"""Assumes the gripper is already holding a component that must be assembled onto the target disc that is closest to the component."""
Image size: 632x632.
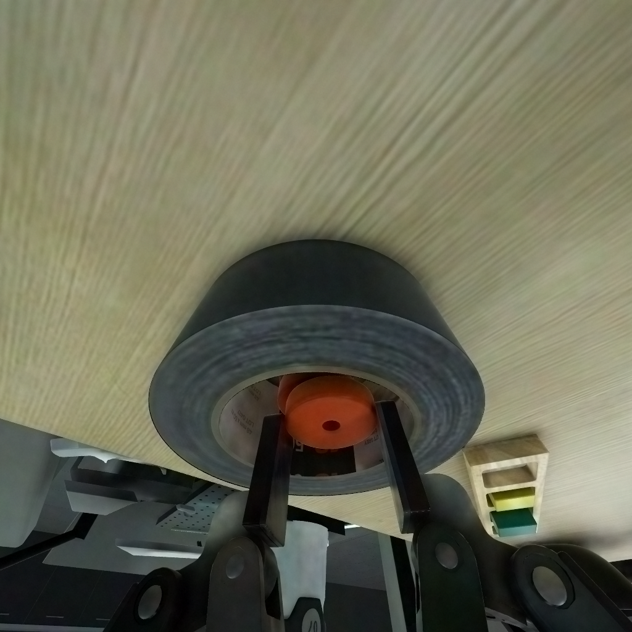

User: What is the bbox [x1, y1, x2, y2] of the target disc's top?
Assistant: [277, 379, 357, 426]
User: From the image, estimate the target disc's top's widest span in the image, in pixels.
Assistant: 80 px
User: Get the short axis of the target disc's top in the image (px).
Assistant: 47 px
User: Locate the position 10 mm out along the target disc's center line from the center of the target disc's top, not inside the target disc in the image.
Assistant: (317, 425)
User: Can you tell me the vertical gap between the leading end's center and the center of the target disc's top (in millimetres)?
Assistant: 5 mm
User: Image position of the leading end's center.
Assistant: (329, 403)
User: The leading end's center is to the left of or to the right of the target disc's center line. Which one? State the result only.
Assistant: Right
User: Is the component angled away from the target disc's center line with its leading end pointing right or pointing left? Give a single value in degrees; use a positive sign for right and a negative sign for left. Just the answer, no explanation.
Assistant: -1
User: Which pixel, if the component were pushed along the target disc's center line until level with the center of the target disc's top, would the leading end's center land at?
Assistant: (329, 394)
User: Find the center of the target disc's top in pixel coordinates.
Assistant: (317, 405)
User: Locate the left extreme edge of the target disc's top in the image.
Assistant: (277, 406)
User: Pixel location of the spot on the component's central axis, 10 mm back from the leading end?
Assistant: (331, 425)
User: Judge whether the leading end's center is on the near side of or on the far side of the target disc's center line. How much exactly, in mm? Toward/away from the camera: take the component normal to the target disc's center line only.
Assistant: Near side, 8 mm
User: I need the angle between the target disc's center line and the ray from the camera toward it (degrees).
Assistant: 56°
